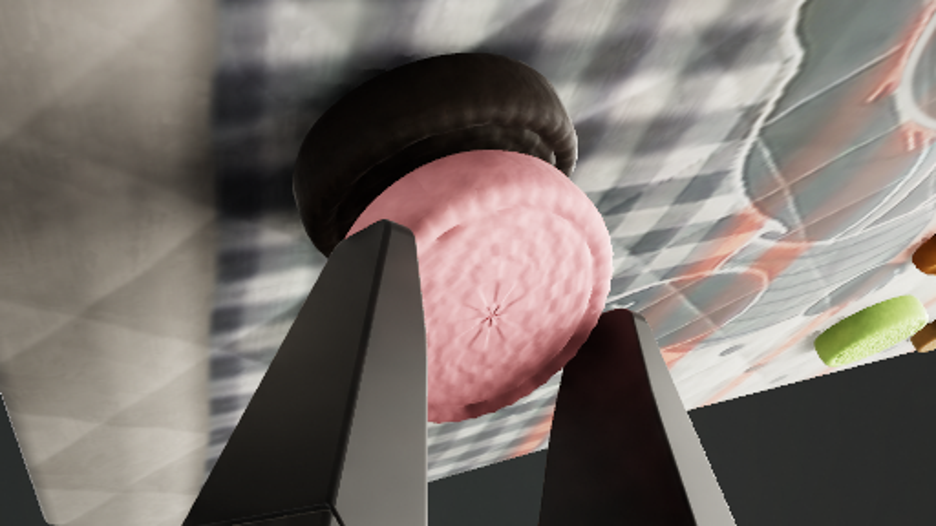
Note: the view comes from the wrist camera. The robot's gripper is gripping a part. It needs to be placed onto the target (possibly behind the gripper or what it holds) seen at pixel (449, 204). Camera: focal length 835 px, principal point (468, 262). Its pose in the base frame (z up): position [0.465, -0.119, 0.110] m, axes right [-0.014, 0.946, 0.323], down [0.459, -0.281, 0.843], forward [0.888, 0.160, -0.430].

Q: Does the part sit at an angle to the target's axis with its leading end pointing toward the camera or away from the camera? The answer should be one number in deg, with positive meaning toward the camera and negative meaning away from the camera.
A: -23.1
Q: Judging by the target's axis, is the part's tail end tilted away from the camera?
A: no
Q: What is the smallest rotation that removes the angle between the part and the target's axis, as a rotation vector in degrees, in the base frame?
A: [8, 25, 0]
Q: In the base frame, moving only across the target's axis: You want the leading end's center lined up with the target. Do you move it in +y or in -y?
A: +y
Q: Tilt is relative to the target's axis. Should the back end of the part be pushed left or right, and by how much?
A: Left, 11.7°
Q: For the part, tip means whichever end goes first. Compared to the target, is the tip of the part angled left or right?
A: Left.
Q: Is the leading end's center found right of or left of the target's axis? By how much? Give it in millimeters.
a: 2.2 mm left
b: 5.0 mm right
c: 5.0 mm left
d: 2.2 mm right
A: a
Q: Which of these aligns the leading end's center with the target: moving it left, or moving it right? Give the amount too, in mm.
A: right, 2.2 mm
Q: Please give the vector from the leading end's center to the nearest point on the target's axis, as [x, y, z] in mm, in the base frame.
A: [-0.2, 2.2, 0.0]
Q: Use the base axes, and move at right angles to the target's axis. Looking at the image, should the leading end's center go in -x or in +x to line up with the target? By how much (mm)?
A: -x, 0.2 mm
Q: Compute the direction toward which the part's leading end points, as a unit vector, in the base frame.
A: [0.41, -0.13, -0.90]
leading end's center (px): (459, 273)
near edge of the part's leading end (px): (404, 171)
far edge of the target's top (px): (470, 261)
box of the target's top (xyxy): [313, 111, 579, 277]
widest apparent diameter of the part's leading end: 283 px
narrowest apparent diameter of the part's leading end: 206 px
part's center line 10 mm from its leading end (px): (491, 315)
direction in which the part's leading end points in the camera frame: [-0.42, -0.53, 0.73]
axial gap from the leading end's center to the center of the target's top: 11.1 mm
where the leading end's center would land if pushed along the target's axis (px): (435, 209)
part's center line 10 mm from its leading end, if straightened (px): (483, 336)
